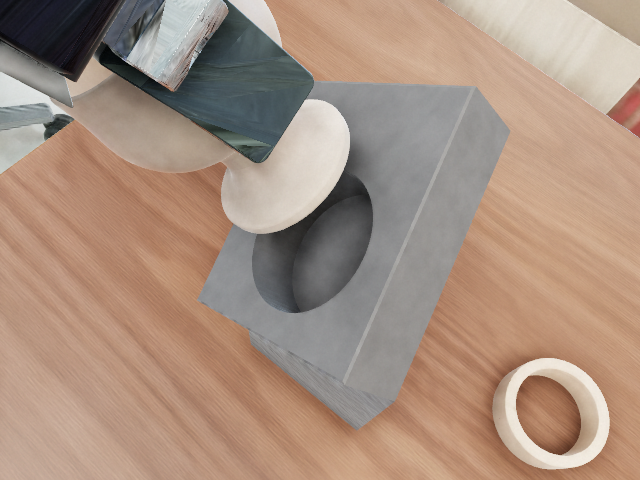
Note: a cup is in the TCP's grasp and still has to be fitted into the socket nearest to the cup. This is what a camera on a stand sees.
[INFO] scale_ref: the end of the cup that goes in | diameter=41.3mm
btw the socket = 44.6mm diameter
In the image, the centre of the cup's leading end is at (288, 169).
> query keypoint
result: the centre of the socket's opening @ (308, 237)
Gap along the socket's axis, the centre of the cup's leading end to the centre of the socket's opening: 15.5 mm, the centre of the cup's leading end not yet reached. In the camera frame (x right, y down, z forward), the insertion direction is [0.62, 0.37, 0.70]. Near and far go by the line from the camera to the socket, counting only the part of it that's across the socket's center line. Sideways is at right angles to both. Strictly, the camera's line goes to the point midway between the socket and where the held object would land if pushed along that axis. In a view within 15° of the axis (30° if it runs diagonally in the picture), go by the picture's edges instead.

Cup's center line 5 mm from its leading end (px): (277, 159)
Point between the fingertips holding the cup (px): (235, 97)
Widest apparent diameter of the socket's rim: 156 px
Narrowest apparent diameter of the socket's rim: 106 px
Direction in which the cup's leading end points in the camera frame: [0.56, 0.47, 0.68]
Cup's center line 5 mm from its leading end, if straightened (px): (275, 161)
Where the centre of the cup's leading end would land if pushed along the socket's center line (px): (322, 193)
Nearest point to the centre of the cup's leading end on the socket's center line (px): (271, 216)
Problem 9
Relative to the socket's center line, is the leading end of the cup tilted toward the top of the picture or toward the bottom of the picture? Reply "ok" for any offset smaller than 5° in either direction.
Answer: Down
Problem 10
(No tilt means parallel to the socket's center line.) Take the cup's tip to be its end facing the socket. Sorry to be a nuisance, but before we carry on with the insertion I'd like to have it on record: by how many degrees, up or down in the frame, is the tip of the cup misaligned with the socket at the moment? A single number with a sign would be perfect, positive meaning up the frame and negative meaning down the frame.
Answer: -6.9°
